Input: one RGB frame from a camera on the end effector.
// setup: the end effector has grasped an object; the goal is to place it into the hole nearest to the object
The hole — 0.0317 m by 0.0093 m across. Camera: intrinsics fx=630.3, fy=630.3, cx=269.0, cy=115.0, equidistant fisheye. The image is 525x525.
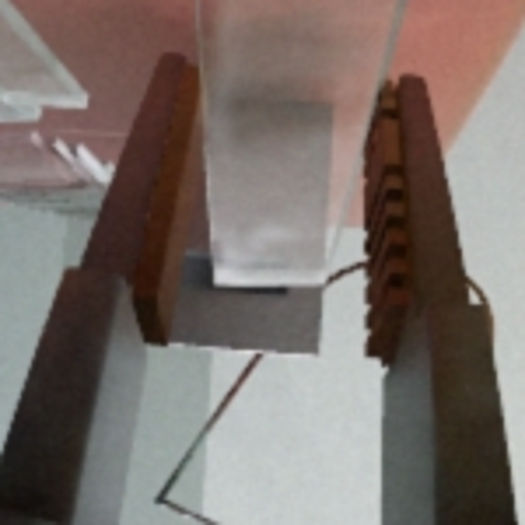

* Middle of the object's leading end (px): [270, 277]
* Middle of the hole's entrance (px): [223, 271]
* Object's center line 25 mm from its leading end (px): [274, 228]
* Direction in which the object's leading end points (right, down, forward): [-0.04, 0.62, 0.78]
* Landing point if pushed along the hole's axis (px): [270, 278]
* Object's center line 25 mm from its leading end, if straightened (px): [267, 273]
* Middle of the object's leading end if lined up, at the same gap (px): [222, 271]
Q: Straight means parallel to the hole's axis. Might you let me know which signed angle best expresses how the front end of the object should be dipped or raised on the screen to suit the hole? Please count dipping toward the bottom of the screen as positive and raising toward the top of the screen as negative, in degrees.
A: -22°
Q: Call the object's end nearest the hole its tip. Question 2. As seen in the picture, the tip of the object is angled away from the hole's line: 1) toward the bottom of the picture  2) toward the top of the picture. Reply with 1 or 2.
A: 1
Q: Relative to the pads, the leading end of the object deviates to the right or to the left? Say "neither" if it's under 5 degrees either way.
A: neither
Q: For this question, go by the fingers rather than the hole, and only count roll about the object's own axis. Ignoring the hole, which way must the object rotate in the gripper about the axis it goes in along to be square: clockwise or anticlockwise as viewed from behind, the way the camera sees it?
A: clockwise
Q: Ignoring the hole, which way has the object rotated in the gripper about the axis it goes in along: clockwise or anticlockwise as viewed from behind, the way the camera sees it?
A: anticlockwise
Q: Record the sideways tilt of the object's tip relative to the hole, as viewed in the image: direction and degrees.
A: Left, 3°
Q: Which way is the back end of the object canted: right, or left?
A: It's canted right.
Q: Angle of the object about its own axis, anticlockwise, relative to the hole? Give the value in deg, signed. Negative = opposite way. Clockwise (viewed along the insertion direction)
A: 5
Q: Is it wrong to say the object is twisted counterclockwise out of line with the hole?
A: No
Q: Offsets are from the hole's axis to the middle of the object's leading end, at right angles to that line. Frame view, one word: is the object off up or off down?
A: down
